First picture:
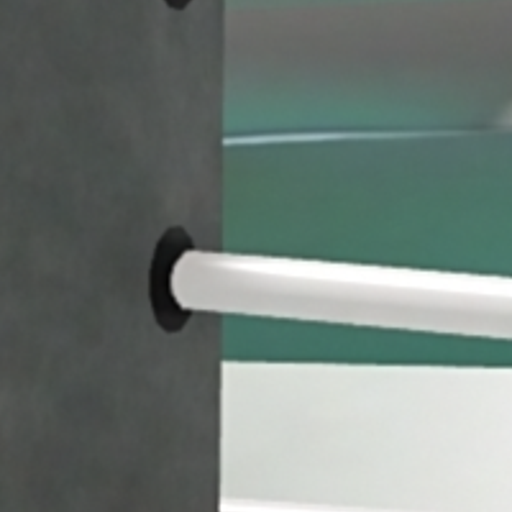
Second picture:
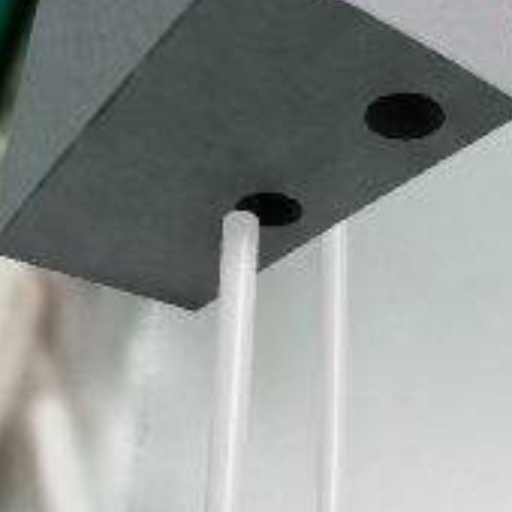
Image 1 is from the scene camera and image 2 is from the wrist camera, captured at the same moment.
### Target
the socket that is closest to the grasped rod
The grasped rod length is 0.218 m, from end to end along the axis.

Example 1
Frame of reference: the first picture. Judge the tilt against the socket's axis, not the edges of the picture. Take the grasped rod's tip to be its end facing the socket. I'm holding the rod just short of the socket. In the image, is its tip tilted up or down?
Up

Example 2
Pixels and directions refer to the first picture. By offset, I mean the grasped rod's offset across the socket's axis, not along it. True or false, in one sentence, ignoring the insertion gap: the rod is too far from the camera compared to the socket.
False, it is not too far from the camera.

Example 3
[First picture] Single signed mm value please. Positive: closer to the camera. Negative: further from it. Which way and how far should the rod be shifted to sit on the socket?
-5

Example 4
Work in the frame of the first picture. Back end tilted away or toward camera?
away

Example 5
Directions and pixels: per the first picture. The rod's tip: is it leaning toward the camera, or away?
toward

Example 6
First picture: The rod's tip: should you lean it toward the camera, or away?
away
